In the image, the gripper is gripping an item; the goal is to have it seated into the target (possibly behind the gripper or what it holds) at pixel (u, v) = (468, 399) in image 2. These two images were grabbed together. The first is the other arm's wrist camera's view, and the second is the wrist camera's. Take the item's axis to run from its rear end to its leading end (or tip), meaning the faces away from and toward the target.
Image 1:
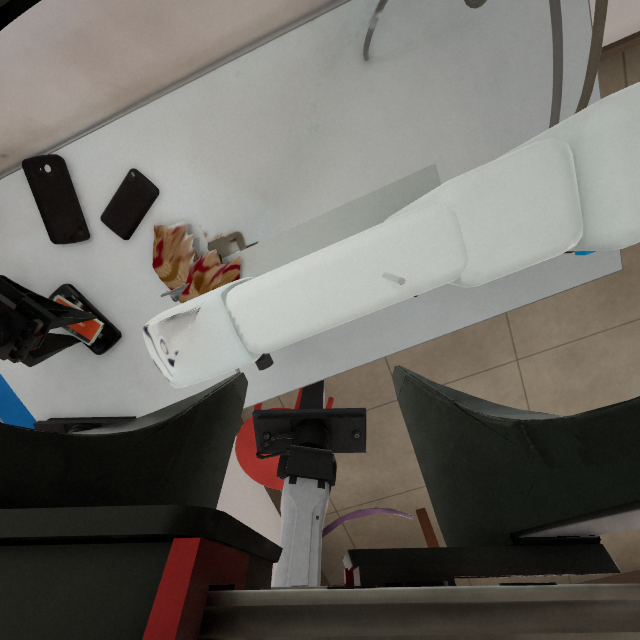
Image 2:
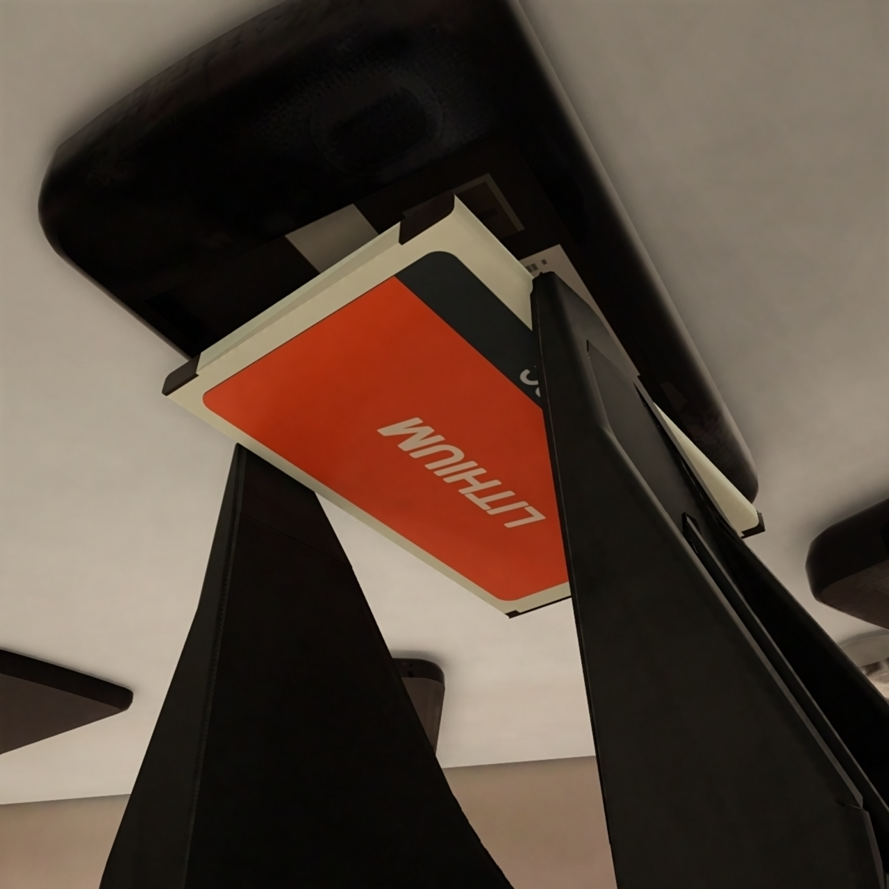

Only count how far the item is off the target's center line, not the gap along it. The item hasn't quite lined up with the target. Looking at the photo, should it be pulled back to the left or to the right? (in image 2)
It should be pulled back to the left.
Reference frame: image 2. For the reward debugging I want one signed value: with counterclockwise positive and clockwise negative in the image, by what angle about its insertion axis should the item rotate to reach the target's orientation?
-10.3°
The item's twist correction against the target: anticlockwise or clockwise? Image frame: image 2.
The twist correction is clockwise.
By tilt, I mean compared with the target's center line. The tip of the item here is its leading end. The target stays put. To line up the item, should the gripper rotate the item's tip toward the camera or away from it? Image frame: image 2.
Rotate the tip 4.1° toward the camera.
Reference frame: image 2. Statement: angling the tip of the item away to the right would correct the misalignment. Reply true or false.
false
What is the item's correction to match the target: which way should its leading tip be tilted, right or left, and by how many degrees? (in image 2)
Left, 3.0 degrees
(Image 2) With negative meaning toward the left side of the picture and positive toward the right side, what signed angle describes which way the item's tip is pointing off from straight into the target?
+3.0°
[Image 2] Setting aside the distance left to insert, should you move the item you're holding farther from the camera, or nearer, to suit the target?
Nearer
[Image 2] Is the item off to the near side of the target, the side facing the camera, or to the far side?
far
